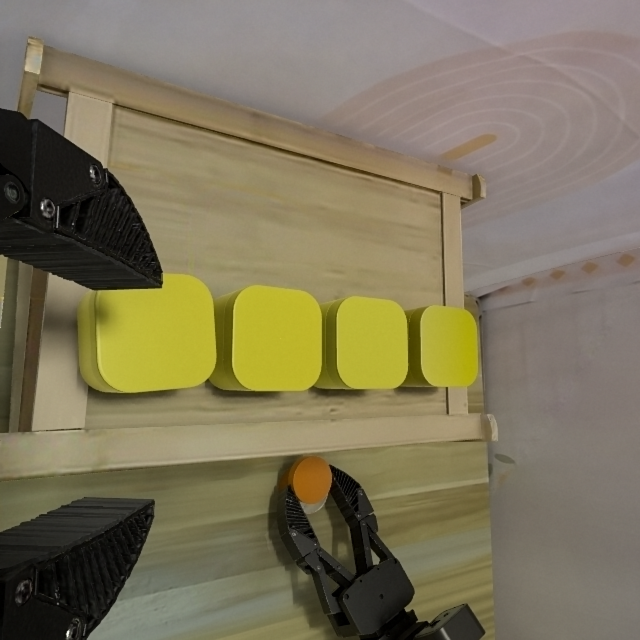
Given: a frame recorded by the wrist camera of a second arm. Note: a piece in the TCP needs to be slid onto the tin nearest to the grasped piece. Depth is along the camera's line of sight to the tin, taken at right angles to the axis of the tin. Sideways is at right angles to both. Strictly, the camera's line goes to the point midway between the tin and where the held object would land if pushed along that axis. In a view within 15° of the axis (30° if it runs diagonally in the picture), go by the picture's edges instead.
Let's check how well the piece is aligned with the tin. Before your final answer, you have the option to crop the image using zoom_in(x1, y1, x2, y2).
zoom_in(260, 420, 370, 530)
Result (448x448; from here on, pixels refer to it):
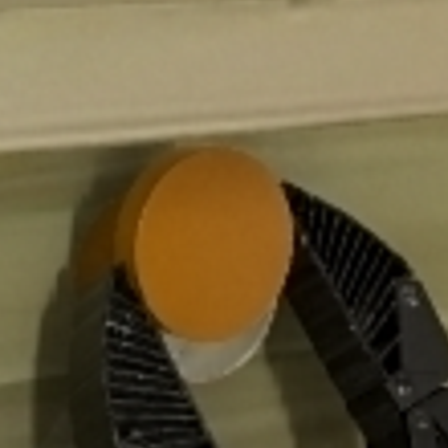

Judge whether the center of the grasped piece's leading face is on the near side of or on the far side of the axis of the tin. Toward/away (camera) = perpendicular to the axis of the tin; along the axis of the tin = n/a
Near side

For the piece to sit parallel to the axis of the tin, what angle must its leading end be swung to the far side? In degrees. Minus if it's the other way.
0

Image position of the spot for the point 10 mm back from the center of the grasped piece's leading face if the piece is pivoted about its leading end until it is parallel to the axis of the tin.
(214, 244)

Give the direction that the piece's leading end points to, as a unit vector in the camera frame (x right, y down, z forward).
[-0.56, 0.12, 0.82]

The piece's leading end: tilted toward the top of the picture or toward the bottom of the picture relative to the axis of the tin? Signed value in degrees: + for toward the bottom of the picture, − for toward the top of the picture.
0

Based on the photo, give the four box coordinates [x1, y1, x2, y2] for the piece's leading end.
[114, 144, 270, 337]

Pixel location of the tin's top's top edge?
(227, 198)

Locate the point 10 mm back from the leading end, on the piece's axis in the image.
(214, 244)

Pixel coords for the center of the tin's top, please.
(206, 289)

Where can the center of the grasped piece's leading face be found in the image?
(194, 239)

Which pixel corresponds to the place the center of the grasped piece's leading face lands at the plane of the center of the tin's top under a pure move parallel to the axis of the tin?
(191, 239)
